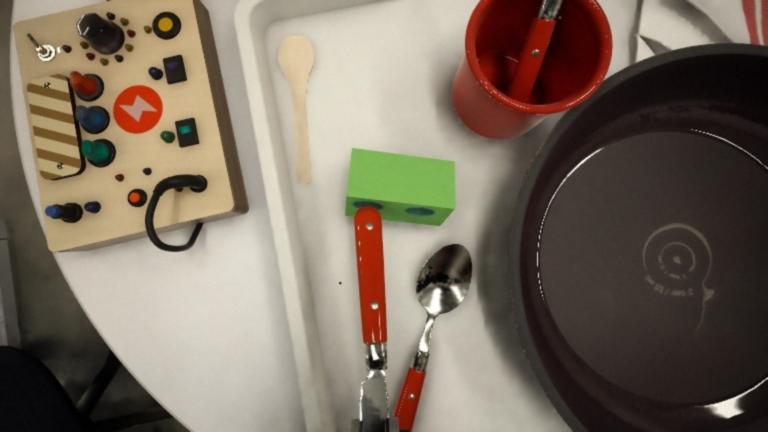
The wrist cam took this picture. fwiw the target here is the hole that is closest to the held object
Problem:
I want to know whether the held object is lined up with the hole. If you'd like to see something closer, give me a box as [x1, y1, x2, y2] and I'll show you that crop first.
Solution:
[280, 170, 420, 310]
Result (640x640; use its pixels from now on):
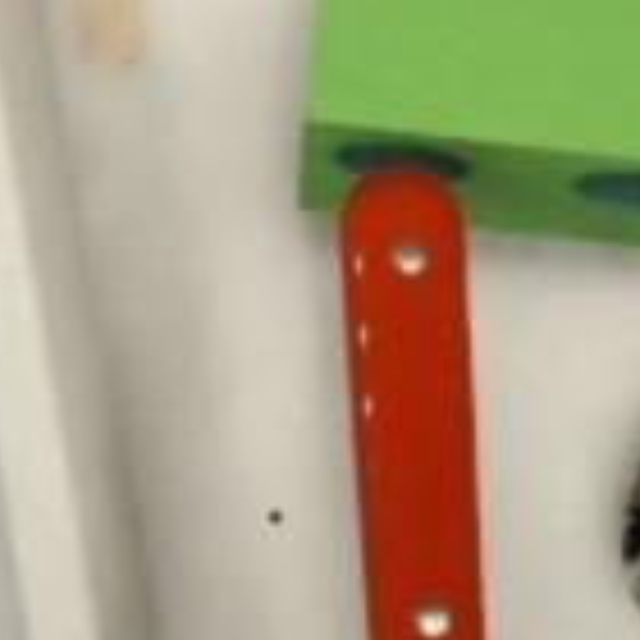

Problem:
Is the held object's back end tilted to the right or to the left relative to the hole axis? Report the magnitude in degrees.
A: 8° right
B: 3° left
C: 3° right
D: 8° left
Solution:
A

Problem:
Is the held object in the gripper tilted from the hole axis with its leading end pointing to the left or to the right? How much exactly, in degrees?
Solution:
left, 8°

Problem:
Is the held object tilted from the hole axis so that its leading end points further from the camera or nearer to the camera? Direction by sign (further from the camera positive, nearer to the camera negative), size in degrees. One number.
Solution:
+1

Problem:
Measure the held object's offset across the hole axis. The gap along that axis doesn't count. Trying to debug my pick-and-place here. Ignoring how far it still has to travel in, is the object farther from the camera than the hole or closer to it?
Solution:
Closer

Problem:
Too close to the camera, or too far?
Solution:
Too close.

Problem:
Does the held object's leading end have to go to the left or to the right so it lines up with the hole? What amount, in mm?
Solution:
right, 0.7 mm
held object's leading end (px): [397, 167]
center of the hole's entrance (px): [402, 163]
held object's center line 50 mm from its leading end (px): [417, 497]
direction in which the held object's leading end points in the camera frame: [-0.07, -0.92, 0.39]
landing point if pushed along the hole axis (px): [398, 152]
